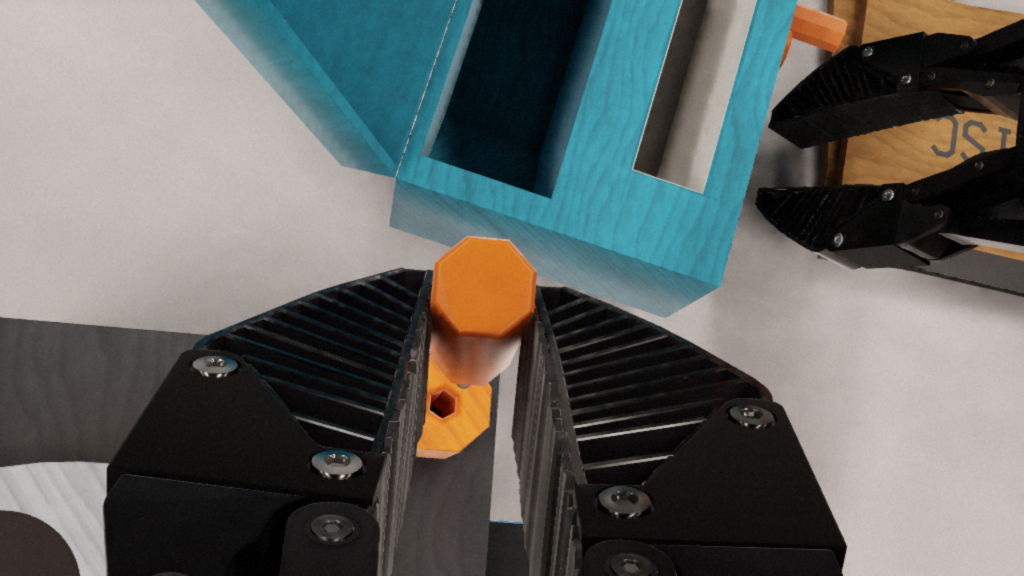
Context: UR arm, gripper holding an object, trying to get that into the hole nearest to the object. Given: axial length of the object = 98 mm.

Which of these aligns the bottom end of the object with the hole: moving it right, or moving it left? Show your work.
Leading end at [463, 381], hole at [443, 403]
Gap along the axis ≈ 17.8 mm
Pushed straight in, it lands at [456, 389]
Its miss has a component of 12.3 px right
Scale that way ≈ 4.28 px/mm
Offset = 12.3 / 4.28 = 2.9 mm
So: left
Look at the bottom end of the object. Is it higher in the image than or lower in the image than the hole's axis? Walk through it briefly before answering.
Leading end at [463, 381], hole at [443, 403]
Gap along the axis ≈ 17.8 mm
Pushed straight in, it lands at [456, 389]
Its miss has a component of 13.8 px up in the image
Scale that way ≈ 4.29 px/mm
Offset = 13.8 / 4.29 = 3.2 mm
So: higher
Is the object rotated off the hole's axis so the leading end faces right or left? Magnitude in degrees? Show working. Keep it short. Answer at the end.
Leading end at [463, 381]
50 mm back along its center line: [471, 344]
If it were straight, that would be at [491, 353]
The difference has a component of 19.4 px left
At about 5.67 px/mm, that's 19.4 / 5.67 = 3.4 mm
Its rear end leans asin(3.4 / 50) = 4° that way, so its leading end points right
So: right, 4°
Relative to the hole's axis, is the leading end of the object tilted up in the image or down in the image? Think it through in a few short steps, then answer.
Leading end at [463, 381]
50 mm back along its center line: [471, 344]
If it were straight, that would be at [491, 353]
The difference has a component of 8.3 px up in the image
At about 5.66 px/mm, that's 8.3 / 5.66 = 1.5 mm
Its rear end leans asin(1.5 / 50) = 2° that way, so its leading end points down in the image
So: down
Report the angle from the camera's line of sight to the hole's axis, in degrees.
7°
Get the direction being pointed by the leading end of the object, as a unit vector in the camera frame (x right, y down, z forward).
[-0.07, 0.21, 0.97]
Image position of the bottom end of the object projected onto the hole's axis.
[450, 396]
